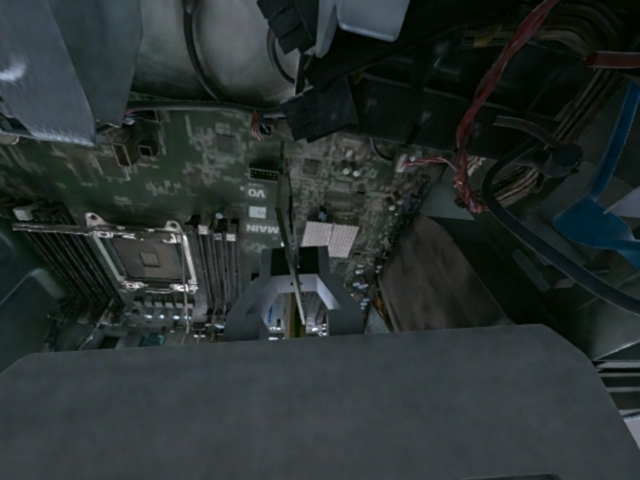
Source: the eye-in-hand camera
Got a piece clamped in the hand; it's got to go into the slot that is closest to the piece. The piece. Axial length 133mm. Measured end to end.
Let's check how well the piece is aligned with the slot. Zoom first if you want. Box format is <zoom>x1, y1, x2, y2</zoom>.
<zoom>240, 130, 460, 350</zoom>
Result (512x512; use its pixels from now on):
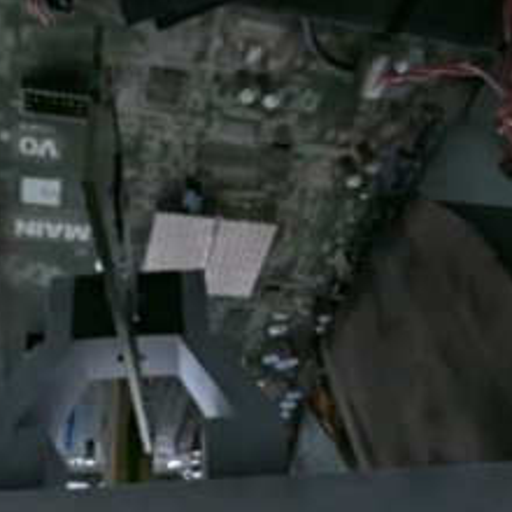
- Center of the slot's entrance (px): [134, 446]
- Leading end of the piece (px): [149, 404]
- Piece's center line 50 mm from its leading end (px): [137, 342]
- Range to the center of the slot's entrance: 22.8 cm
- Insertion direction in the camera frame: [-0.20, 0.71, 0.67]
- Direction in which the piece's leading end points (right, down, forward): [0.01, 0.53, 0.85]
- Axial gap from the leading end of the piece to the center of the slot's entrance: 33.3 mm
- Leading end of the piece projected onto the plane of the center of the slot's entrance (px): [135, 454]
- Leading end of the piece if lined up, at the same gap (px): [148, 397]

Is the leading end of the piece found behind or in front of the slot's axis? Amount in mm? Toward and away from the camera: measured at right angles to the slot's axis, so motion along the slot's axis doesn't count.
In front, 2.6 mm

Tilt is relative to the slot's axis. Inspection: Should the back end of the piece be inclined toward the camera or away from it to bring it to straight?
The back end should be inclined 17° away from the camera.

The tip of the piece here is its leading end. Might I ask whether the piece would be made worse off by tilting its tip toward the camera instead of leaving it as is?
No

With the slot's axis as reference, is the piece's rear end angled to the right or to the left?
Left

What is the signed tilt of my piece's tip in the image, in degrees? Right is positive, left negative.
8°
